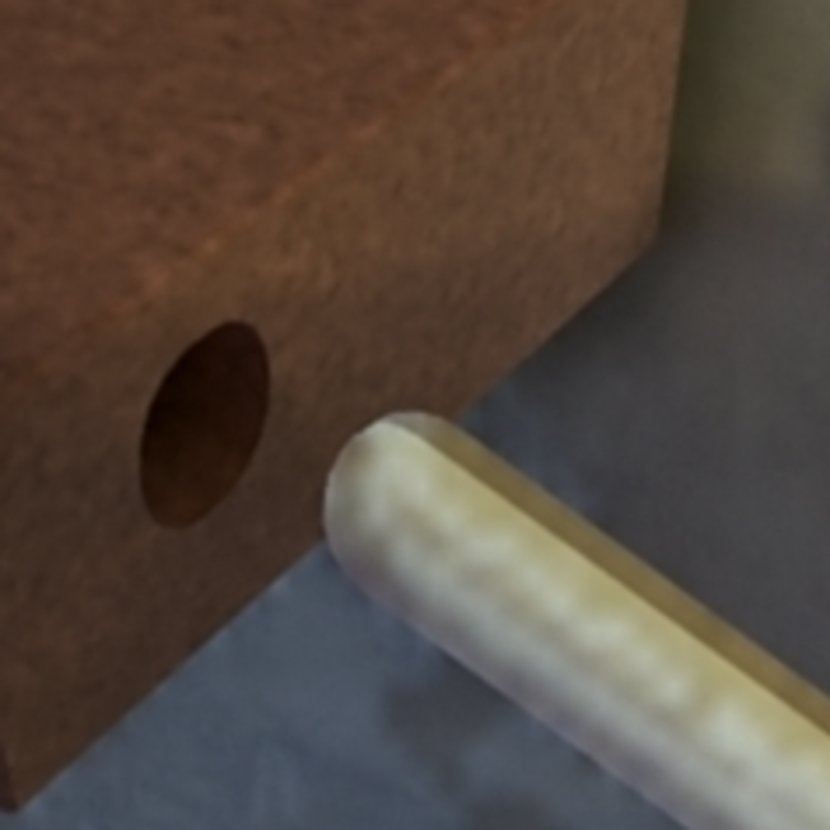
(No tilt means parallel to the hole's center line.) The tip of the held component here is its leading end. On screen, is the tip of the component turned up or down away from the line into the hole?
up
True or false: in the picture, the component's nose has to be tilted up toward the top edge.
False
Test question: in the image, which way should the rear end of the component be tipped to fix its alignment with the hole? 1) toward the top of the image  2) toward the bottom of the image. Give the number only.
1
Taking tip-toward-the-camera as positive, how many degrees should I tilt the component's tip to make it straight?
2 degrees
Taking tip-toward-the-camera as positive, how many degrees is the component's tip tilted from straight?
-2 degrees
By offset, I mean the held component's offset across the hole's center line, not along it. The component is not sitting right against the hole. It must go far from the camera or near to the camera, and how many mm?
Far from the camera, by 5.8 mm.
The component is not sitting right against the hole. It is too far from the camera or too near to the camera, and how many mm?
Too near to the camera, by 5.8 mm.
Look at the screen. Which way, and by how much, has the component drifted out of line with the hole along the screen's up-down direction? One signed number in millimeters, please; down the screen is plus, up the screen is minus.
-2.0 mm
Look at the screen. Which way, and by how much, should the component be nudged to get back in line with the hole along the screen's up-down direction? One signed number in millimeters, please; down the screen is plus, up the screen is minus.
+2.0 mm
